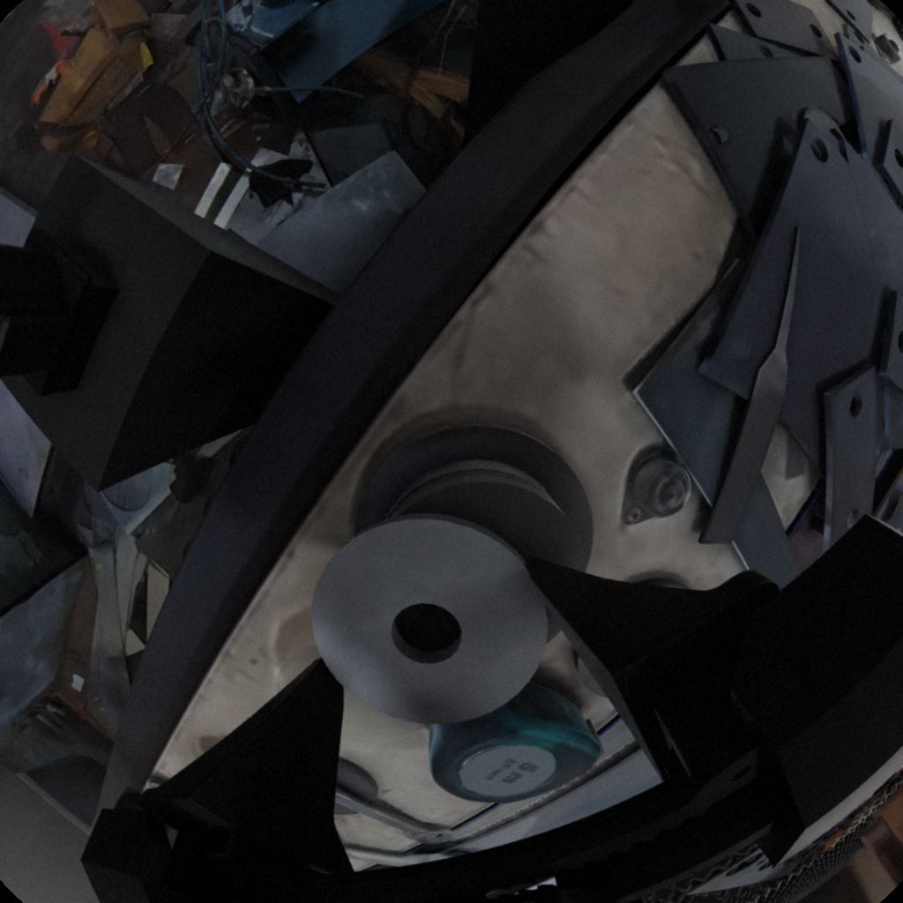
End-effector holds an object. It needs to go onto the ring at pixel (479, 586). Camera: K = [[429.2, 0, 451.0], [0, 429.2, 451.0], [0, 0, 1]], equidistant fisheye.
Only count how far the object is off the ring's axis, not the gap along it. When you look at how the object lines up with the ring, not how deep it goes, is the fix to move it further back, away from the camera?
No
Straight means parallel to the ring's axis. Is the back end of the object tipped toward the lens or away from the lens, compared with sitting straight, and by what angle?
Toward the lens, 8°
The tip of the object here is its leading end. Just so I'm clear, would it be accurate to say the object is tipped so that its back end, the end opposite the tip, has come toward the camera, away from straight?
Yes
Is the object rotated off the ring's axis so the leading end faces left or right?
Right
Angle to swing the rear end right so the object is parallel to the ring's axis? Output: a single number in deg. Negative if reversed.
4
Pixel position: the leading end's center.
(428, 623)
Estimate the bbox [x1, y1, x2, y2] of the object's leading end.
[319, 513, 543, 710]
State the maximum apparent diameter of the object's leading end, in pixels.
226 px
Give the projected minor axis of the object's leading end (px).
195 px
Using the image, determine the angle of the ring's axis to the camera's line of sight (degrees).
31°
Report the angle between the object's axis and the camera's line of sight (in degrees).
28°
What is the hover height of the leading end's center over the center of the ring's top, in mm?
10.3 mm
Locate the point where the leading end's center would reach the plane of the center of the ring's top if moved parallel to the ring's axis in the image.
(429, 606)
